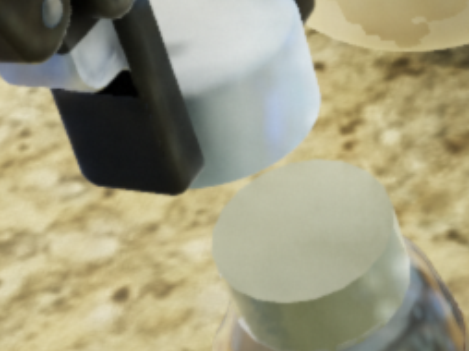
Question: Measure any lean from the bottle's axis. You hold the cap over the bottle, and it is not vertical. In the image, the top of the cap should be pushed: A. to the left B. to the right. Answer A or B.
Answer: A
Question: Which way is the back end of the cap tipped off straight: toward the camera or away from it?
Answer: The back end is tipped away from the camera.
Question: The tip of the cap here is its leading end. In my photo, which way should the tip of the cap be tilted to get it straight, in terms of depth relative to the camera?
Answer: Away from the camera
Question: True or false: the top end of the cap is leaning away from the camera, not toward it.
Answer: True
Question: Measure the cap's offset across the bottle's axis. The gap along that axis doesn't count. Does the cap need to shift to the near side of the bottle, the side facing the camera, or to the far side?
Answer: near
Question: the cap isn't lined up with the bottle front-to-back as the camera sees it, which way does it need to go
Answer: forward, toward the camera
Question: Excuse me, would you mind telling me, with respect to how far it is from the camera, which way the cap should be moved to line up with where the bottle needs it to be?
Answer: Nearer the camera
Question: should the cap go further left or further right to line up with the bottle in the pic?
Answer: further right
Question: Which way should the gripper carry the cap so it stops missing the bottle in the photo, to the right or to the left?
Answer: It should carry it to the right.
